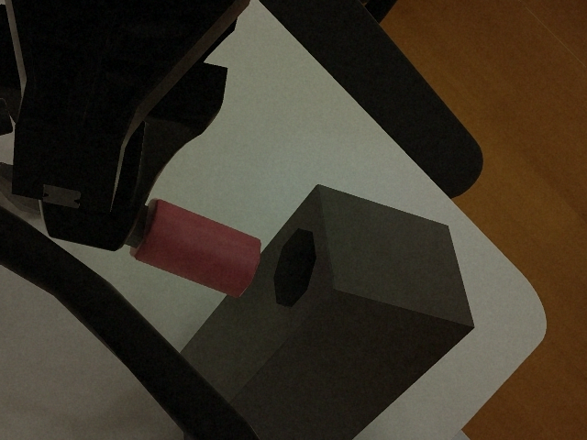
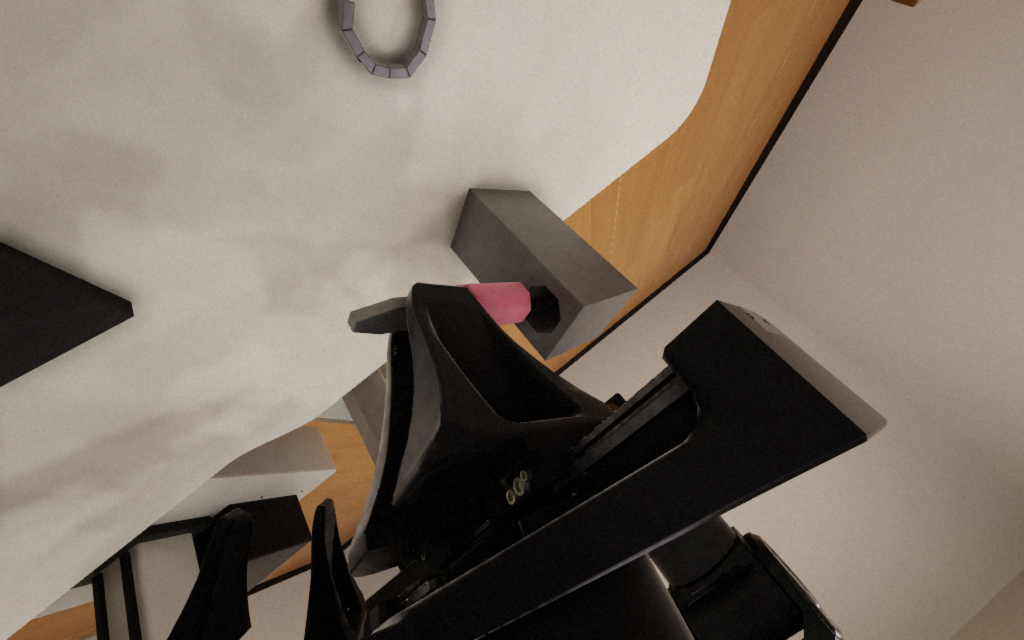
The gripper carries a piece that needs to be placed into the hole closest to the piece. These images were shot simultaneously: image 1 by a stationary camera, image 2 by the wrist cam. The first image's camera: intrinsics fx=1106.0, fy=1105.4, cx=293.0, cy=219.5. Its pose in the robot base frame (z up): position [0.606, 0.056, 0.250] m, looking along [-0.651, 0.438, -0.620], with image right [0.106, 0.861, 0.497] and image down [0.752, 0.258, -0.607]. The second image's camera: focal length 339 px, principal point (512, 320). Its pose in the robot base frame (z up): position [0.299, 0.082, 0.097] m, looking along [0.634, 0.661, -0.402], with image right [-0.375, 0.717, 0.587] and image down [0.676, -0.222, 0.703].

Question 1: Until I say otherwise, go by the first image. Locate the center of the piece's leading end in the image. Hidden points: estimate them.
(247, 268)
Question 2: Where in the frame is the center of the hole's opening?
(294, 267)
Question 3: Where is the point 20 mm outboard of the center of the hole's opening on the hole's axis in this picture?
(236, 251)
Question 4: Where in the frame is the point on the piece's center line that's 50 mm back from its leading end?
(94, 208)
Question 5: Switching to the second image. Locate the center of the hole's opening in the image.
(540, 309)
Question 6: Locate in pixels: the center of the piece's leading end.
(516, 302)
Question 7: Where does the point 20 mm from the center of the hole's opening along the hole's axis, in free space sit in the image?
(512, 318)
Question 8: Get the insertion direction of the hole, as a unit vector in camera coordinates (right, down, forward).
[0.72, -0.22, 0.66]
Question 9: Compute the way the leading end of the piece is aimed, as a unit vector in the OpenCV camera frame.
[0.66, -0.11, 0.74]
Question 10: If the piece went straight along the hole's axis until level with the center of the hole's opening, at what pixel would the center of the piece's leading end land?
(533, 297)
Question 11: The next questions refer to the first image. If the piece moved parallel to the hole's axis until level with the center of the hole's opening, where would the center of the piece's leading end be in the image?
(281, 277)
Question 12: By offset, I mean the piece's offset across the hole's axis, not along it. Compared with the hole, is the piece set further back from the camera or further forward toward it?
Further back
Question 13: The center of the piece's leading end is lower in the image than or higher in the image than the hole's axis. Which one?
Lower
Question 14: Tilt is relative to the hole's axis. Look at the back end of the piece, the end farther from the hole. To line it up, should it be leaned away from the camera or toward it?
Toward it
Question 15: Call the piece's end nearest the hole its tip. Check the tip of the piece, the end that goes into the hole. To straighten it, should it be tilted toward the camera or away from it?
Away from it
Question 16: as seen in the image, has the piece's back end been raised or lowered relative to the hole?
it's been raised.
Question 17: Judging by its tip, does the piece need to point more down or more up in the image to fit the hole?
up
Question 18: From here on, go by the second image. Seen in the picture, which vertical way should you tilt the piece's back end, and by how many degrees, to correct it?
Down, 6°
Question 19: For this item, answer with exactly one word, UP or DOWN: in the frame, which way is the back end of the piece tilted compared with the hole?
UP
